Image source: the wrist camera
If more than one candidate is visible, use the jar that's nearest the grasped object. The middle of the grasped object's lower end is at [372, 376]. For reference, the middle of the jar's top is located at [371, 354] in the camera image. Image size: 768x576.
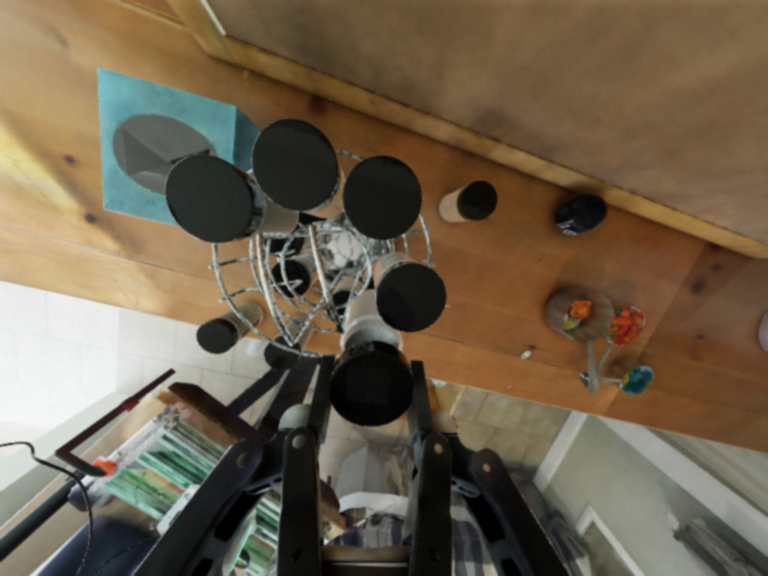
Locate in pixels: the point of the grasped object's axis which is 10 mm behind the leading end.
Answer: [372, 388]
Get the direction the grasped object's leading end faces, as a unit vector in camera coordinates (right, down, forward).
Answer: [-0.05, -0.22, 0.97]
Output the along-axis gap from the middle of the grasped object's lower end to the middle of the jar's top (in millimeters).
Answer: 20.9 mm
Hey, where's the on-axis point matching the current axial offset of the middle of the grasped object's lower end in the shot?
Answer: [372, 373]
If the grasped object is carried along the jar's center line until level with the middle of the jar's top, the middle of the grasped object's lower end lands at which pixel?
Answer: [371, 356]
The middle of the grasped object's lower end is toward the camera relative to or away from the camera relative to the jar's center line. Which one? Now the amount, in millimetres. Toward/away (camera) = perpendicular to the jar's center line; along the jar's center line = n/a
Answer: away, 1.8 mm
